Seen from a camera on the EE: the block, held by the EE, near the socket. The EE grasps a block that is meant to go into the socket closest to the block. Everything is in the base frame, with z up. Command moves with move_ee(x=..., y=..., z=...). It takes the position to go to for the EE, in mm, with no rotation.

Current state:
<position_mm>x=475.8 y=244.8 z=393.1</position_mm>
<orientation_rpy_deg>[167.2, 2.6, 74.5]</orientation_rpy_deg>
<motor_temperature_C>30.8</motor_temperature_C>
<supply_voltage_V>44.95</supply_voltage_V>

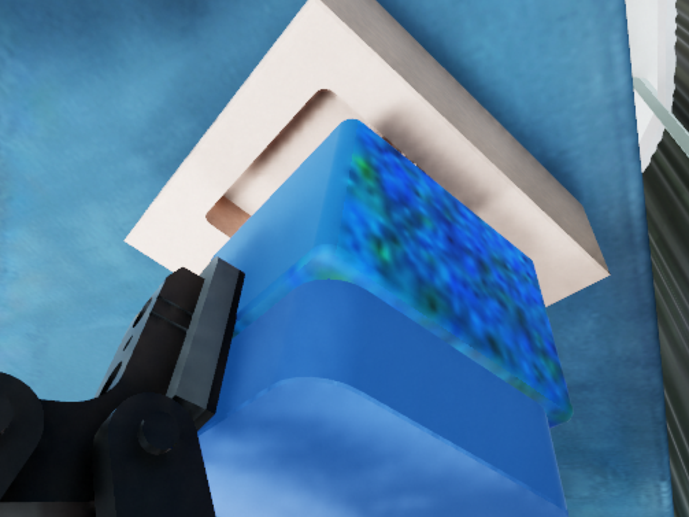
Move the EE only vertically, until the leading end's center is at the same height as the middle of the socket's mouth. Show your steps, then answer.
Now at x=475.8 y=244.8 z=393.1
Move by x=0.0 y=0.0 z=-22.6
x: 475.8 + 0.0 = 475.8
y: 244.8 + 0.0 = 244.8
z: 393.1 - 22.6 = 370.5
Answer: move_ee(x=475.8, y=244.8, z=370.5)

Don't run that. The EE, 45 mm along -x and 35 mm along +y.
move_ee(x=430.8, y=279.8, z=393.1)
